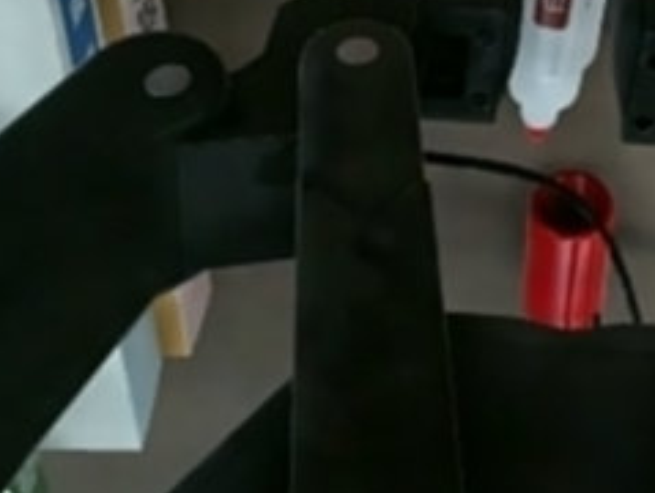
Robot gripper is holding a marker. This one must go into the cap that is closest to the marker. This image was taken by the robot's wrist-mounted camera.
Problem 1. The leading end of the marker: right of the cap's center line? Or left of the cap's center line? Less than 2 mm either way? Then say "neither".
Left

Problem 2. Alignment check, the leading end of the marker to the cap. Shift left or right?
Right

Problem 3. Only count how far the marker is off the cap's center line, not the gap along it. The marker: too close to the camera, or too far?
Too far

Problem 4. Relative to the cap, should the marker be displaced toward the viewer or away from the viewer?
Toward the viewer

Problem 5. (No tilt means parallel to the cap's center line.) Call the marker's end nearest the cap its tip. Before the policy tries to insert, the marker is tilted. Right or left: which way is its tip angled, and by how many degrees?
Left, 3.5 degrees

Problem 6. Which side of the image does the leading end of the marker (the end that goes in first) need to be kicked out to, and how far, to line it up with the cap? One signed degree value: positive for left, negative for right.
-3.5°

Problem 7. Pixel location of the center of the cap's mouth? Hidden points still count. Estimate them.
(571, 203)

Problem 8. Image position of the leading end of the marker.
(535, 137)

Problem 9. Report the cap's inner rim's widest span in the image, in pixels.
71

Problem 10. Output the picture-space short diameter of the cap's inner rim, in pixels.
58

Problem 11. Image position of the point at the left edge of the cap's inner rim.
(536, 201)

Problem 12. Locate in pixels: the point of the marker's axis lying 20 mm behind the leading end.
(547, 61)

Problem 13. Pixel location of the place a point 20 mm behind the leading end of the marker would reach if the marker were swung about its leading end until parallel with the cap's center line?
(540, 58)

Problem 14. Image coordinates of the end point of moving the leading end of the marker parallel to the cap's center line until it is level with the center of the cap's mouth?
(531, 191)
